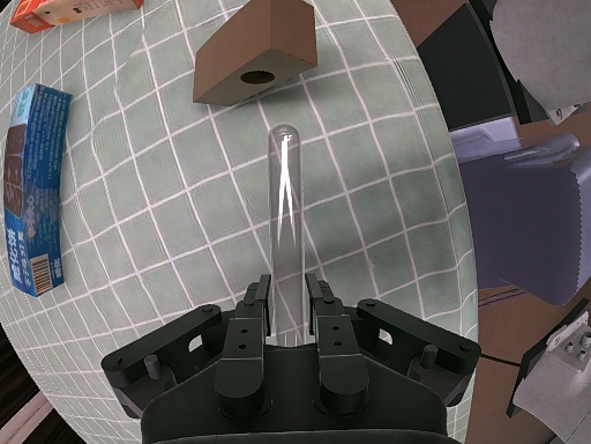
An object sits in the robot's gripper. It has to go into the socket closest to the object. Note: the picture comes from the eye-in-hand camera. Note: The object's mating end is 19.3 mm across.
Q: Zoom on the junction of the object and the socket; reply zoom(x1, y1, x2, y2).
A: zoom(140, 0, 390, 250)
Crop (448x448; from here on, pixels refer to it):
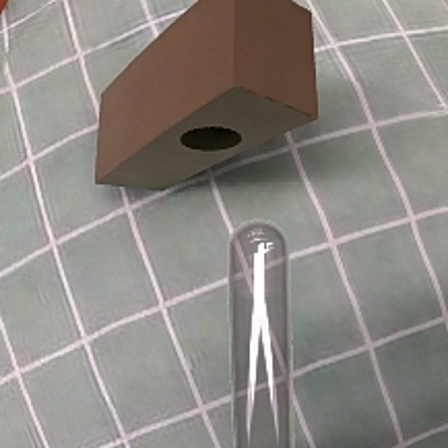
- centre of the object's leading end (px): (257, 219)
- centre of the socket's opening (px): (210, 139)
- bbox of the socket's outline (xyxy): [180, 126, 242, 150]
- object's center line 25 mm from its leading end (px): (259, 298)
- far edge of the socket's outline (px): (212, 150)
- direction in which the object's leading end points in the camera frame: [-0.02, -0.99, -0.15]
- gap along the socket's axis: 28 mm
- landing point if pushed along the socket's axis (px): (256, 138)
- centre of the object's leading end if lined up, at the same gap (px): (211, 221)
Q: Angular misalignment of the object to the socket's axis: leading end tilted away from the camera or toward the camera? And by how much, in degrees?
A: 0°
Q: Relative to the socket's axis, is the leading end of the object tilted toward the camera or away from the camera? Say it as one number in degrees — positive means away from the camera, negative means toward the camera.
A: 0
